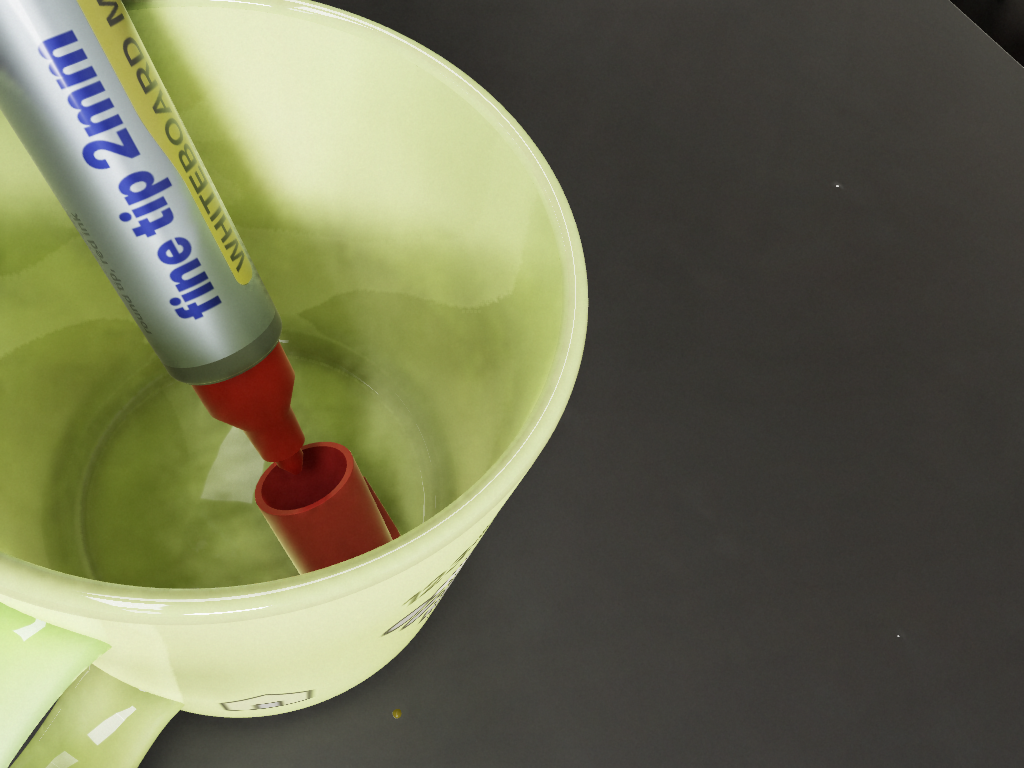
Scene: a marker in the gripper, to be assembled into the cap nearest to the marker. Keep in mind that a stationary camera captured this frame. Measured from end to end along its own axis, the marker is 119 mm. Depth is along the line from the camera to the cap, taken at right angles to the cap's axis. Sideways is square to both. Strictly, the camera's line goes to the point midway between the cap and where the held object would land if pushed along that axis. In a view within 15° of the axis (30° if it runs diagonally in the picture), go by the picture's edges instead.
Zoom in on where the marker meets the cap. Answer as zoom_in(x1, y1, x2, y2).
zoom_in(170, 310, 420, 560)
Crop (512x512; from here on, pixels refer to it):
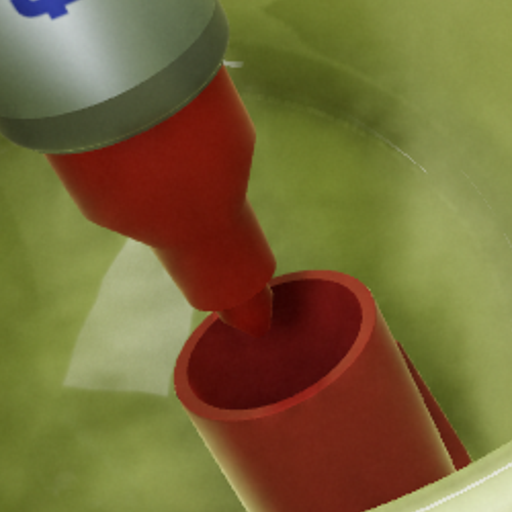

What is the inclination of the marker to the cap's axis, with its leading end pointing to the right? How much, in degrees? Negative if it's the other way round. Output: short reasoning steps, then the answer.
Leading end at (262, 332)
20 mm back along its center line: (157, 147)
If it were straight, that would be at (159, 145)
The difference has a component of 3.1 px to the left
At about 13.8 px/mm, that's 3.1 / 13.8 = 0.2 mm
Its tail end leans asin(0.2 / 20) = 1° that way, so its leading end points to the right
=> 1
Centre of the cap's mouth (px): (274, 341)
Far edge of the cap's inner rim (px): (249, 295)
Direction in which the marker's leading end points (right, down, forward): [0.24, 0.76, 0.60]
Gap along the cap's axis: 1.3 mm
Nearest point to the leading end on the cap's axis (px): (268, 330)
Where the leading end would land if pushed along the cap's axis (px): (268, 343)
